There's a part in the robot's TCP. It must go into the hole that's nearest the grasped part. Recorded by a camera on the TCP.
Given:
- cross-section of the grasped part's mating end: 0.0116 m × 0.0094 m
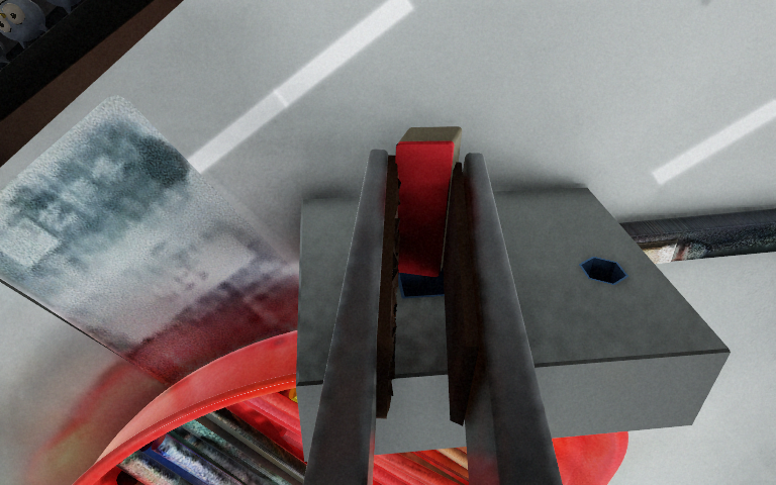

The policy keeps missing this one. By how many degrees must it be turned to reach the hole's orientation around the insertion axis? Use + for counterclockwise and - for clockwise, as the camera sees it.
24°
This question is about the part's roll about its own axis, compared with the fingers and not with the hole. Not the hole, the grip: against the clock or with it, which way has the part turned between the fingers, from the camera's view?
with
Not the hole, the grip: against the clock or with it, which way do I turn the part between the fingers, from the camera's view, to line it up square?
against
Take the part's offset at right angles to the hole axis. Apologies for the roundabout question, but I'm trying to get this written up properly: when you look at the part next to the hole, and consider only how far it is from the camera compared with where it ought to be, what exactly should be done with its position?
Move it farther from the camera
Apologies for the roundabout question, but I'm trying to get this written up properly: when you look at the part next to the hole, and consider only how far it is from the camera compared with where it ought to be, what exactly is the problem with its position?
It's too close to the camera
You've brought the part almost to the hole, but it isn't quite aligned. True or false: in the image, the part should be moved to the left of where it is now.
False
